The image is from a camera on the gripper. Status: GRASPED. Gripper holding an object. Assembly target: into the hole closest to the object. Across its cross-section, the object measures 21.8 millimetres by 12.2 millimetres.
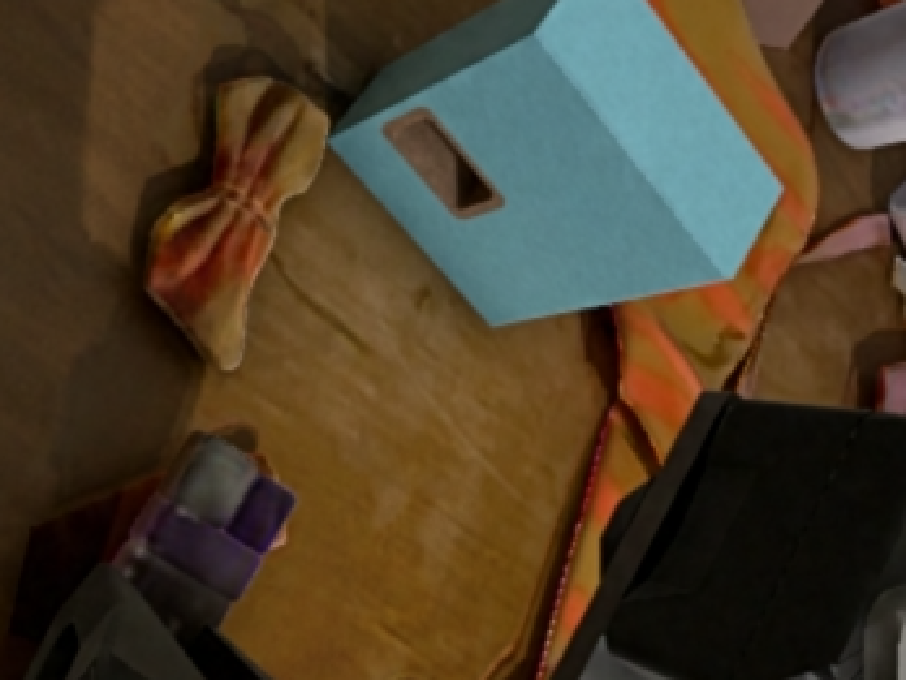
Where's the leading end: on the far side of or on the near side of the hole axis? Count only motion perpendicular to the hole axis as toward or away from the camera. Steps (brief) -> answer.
Leading end at (248, 458), hole at (442, 165)
Gap along the axis ≈ 82.8 mm
Pushed straight in, it lands at (467, 160)
Its miss has a component of 19.2 px to the near side
Scale that way ≈ 2.92 px/mm
Offset = 19.2 / 2.92 = 6.6 mm
Final answer: near side
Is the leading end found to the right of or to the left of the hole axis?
right
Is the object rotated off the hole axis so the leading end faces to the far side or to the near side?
near side
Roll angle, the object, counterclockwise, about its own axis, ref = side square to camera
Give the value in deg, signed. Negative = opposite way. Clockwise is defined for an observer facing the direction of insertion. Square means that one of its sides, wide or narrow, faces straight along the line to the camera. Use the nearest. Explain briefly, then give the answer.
Across its leading end, its midline runs from (202, 428) to (292, 486)
Square to the camera, that would run from (199, 427) to (296, 488)
So it's rolled about 20° clockwise
Final answer: -20
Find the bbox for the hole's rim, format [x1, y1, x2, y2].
[388, 115, 497, 212]
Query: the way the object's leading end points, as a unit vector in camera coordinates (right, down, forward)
[0.52, -0.84, 0.12]
